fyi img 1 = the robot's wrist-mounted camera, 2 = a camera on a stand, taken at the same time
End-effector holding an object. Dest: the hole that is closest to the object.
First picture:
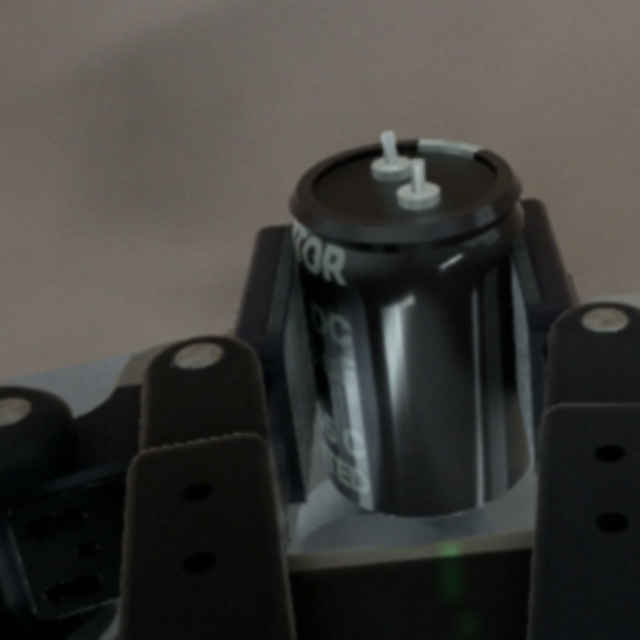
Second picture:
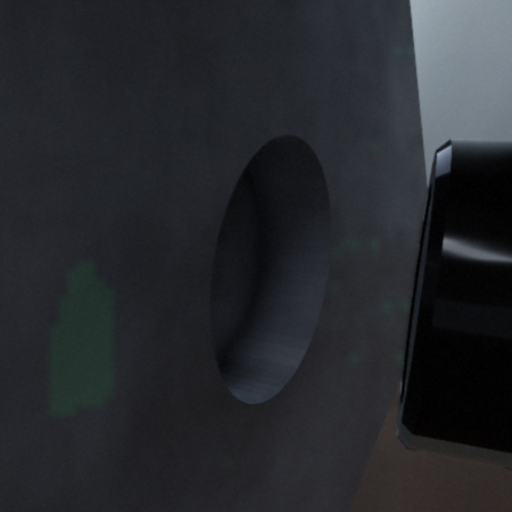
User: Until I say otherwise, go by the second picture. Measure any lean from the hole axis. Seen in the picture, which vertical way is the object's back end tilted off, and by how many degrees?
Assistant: Up, 2°
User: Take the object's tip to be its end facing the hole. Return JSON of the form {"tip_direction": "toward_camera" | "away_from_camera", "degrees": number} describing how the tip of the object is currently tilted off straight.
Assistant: {"tip_direction": "toward_camera", "degrees": 15}
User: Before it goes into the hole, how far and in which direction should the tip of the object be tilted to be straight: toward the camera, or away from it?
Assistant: 15° away from the camera
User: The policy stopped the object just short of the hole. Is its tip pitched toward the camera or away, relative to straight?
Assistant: Its tip is pitched toward the camera.
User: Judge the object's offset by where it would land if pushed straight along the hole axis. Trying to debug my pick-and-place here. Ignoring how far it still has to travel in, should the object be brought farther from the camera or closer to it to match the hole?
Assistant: Farther
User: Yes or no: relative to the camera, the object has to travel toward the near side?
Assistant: No
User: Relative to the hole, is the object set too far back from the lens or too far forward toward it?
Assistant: Too far forward toward the lens, 1.7 mm.
